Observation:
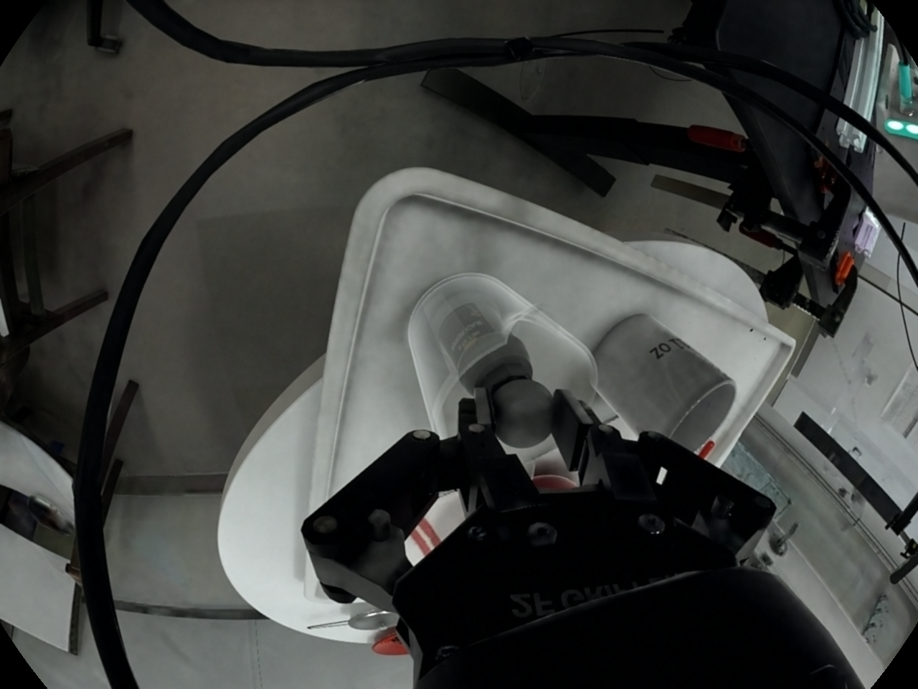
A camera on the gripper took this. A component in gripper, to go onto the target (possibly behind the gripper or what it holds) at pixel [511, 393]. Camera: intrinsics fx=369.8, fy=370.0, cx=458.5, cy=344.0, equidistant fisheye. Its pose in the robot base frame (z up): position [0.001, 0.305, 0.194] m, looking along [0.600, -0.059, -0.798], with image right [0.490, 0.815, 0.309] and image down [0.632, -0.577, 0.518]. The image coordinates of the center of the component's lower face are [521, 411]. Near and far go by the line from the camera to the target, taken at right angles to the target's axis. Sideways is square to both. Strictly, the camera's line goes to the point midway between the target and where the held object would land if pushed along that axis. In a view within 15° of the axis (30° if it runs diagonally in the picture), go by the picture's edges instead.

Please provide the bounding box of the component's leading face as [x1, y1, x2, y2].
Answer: [487, 379, 554, 440]
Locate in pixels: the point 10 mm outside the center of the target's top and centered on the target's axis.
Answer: [520, 406]
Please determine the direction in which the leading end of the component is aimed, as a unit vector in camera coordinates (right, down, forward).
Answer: [0.00, -0.27, 0.96]
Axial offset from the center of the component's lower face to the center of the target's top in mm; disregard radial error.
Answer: 10.5 mm
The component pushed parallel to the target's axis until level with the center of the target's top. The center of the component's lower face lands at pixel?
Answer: [512, 396]
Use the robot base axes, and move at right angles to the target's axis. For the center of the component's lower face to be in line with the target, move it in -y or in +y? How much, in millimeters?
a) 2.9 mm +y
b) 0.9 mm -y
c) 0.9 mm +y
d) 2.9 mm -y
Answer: c
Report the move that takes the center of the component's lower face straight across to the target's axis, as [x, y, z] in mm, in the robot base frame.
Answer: [-2.1, 0.9, 0.0]
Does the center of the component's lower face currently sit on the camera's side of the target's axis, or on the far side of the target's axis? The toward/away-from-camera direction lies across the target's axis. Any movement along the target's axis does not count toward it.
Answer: Far side
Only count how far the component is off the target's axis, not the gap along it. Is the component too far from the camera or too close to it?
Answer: Too far from the camera, by 2.2 mm.
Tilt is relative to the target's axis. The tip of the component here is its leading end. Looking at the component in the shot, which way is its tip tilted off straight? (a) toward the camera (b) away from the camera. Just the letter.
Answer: b
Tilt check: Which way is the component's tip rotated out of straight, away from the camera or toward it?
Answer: The tip is rotated 24° away from the camera.
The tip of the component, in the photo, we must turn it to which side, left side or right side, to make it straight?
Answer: left
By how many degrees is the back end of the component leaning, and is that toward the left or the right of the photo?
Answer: 6°, toward the left.
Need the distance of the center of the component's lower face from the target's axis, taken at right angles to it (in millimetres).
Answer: 2.3 mm
